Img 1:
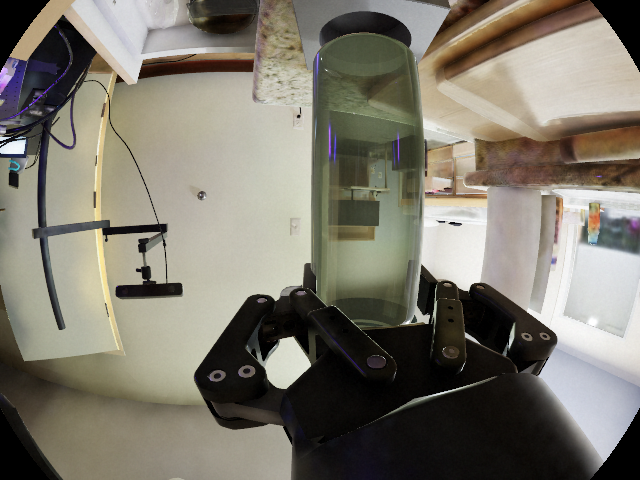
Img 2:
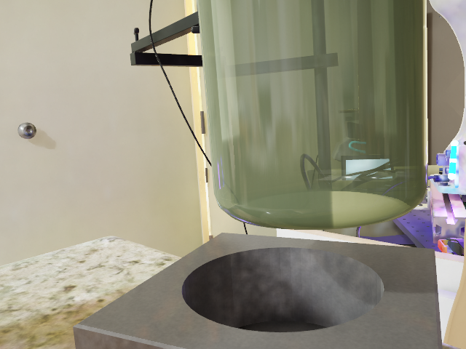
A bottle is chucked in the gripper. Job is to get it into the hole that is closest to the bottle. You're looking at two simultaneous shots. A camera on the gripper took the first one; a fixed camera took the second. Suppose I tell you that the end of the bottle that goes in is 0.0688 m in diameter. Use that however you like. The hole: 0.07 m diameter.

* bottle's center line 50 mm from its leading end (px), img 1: (367, 123)
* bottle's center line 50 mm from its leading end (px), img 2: (308, 56)
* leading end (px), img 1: (364, 57)
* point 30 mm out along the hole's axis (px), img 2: (275, 197)
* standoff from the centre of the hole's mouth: 27 mm
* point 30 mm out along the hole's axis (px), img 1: (367, 71)
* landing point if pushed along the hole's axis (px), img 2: (318, 280)
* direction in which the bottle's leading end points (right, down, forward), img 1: [0.01, -0.99, -0.15]
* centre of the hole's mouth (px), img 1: (365, 40)
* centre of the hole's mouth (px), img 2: (279, 279)
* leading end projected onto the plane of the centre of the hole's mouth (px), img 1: (362, 30)

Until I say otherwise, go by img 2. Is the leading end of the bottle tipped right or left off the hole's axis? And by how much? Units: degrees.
right, 1°
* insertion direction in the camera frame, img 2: [0.06, 0.99, 0.14]
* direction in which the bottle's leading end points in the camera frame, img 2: [0.08, 0.99, 0.14]

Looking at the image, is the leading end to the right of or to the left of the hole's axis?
right
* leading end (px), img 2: (316, 207)

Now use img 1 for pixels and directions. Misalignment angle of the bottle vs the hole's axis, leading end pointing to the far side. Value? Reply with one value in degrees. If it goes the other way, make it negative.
-1
